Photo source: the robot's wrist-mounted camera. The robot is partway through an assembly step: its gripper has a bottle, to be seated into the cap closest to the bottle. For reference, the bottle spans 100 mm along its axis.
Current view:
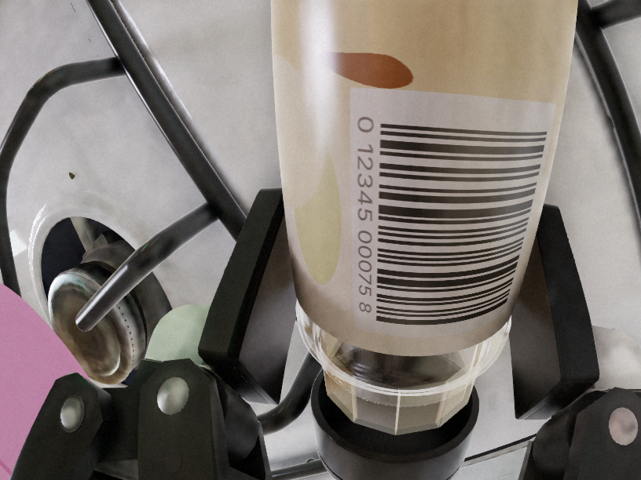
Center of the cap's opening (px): (396, 392)
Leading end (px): (399, 369)
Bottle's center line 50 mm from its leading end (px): (414, 173)
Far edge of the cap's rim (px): (400, 346)
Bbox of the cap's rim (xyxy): [318, 345, 472, 455]
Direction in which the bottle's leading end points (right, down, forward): [-0.03, 0.78, 0.63]
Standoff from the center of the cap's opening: 6.3 mm
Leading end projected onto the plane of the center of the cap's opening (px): (397, 387)

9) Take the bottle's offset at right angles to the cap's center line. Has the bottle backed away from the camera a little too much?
Yes

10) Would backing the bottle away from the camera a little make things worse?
Yes

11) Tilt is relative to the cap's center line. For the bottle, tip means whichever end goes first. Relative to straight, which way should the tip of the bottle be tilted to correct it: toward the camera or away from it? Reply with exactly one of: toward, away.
toward

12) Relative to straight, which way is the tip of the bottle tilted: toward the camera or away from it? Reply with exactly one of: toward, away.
away

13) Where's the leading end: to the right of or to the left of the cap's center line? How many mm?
Right, 0.2 mm
